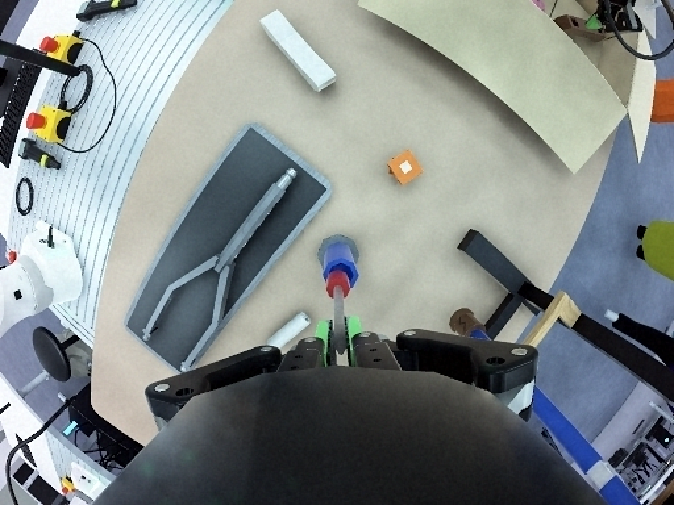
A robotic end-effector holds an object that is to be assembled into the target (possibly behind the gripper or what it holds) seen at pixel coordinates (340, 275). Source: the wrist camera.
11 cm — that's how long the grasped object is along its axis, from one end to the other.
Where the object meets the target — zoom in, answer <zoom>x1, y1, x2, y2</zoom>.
<zoom>270, 210, 410, 350</zoom>
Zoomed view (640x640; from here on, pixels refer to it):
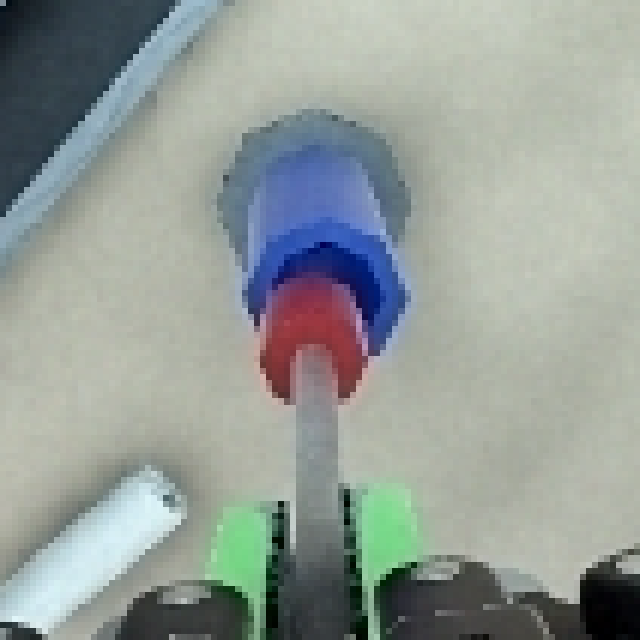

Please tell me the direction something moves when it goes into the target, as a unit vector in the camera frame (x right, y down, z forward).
[-0.02, -0.22, 0.98]

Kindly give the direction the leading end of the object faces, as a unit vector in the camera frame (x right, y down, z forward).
[-0.01, -0.26, 0.97]

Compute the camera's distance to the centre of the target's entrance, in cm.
26.0 cm

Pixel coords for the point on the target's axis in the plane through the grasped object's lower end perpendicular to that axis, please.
(326, 311)

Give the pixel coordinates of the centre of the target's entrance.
(325, 298)

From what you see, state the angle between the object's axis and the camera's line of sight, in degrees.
20.3°

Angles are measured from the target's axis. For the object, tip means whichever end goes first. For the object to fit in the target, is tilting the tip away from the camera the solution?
Yes

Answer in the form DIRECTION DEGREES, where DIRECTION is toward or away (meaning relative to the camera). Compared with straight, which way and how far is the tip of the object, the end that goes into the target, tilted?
toward 2.1

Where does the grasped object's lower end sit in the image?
(311, 320)

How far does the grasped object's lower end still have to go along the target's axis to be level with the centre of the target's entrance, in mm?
Hard to tell at this size: about 0 to 14 mm. A closer look would help.

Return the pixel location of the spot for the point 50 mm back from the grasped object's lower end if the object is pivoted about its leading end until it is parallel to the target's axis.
(319, 421)

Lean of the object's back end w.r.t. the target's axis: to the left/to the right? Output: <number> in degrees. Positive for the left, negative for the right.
0.8

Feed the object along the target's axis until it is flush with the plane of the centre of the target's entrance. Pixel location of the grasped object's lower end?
(310, 306)
